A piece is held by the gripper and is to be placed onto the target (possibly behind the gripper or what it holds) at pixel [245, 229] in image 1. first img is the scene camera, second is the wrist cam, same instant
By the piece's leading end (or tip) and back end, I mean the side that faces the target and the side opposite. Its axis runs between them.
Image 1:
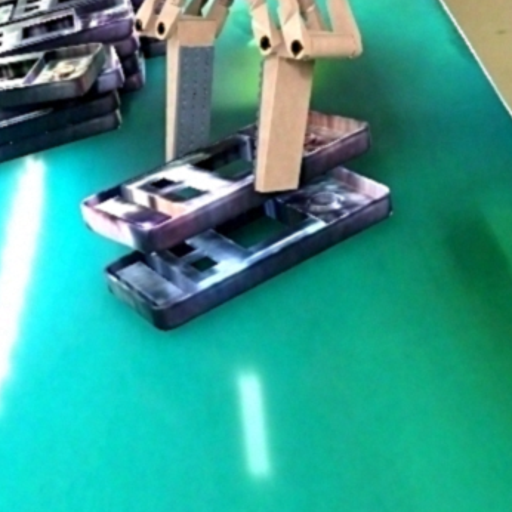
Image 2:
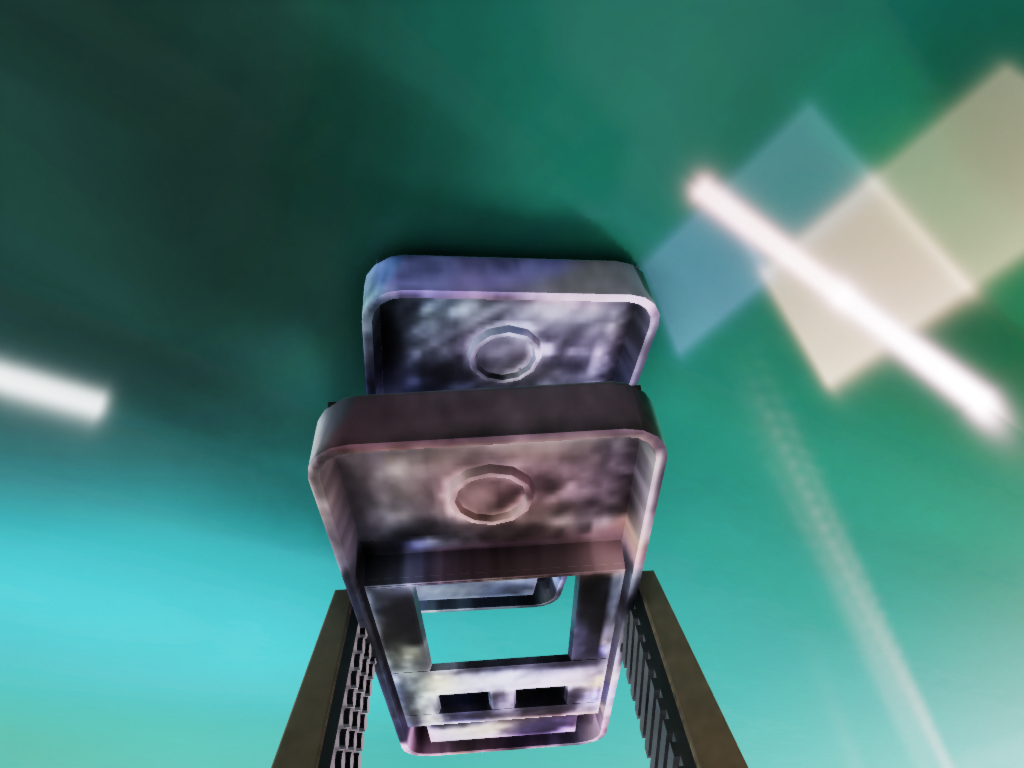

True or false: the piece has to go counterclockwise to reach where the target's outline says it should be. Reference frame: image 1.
False.
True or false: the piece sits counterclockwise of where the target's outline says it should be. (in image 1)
True.
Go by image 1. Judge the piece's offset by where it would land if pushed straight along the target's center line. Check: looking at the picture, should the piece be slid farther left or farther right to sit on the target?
Farther right
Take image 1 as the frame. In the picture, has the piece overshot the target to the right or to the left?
It has overshot to the left.
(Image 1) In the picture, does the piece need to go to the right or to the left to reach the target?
It needs to go to the right.
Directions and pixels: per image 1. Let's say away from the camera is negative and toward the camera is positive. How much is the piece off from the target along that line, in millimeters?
+1 mm
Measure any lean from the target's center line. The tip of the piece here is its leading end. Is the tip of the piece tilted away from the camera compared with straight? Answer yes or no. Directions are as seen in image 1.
no
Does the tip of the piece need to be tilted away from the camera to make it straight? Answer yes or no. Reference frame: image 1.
yes
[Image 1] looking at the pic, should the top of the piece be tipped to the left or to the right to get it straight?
left
